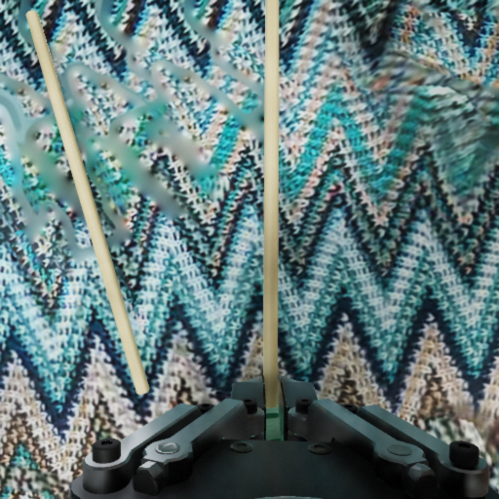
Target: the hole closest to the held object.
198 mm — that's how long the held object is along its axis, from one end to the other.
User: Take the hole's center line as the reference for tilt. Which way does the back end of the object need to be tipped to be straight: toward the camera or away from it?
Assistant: The back end needs to be tipped toward the camera.

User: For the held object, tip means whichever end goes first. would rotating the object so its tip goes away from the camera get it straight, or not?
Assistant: yes

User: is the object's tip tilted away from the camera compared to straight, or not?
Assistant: no

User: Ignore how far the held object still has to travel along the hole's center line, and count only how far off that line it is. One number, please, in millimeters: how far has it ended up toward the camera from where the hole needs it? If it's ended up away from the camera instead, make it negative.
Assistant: +3.2 mm

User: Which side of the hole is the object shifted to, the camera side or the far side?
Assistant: The camera side, 3.2 mm.

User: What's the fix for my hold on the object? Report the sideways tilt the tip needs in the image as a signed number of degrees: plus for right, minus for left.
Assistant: 5°
